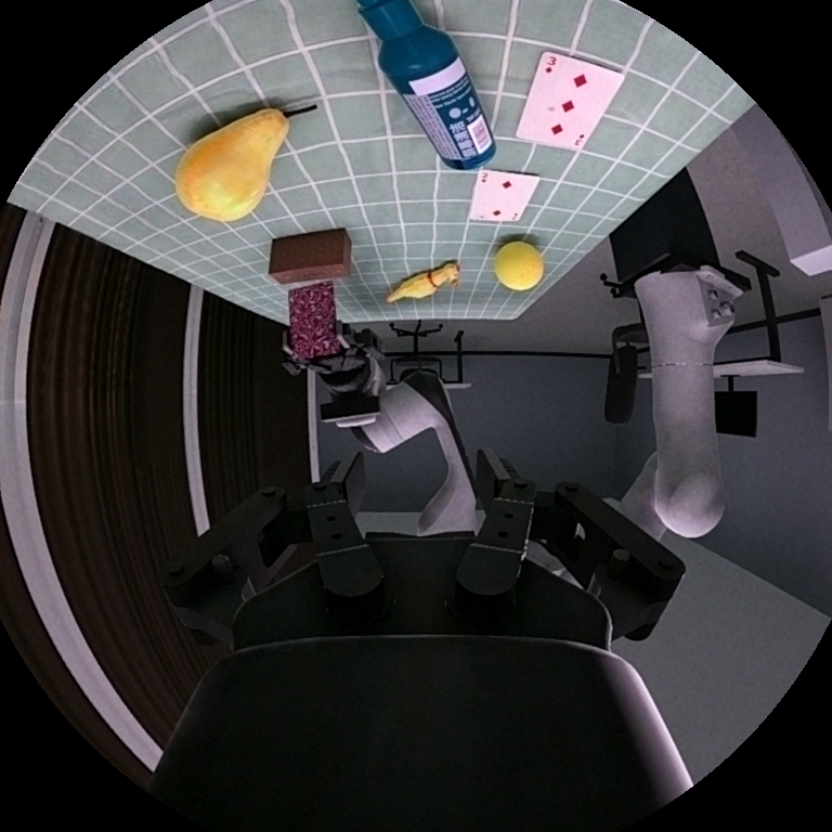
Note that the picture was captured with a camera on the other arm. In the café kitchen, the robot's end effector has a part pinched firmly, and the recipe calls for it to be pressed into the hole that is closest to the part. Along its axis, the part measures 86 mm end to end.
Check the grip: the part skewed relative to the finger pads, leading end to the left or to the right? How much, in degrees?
0°
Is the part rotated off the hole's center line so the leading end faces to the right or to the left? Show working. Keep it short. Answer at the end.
Leading end at (310, 284)
50 mm back along its center line: (313, 325)
If it were straight, that would be at (308, 325)
The difference has a component of 5.0 px to the right
At about 0.87 px/mm, that's 5.0 / 0.87 = 5.7 mm
Its rear end leans asin(5.7 / 50) = 7° that way, so its leading end points to the left
So: Left
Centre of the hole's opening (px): (312, 274)
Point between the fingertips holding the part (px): (311, 334)
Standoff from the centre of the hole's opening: 15.6 mm
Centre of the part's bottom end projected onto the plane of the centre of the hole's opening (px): (310, 272)
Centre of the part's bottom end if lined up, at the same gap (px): (311, 286)
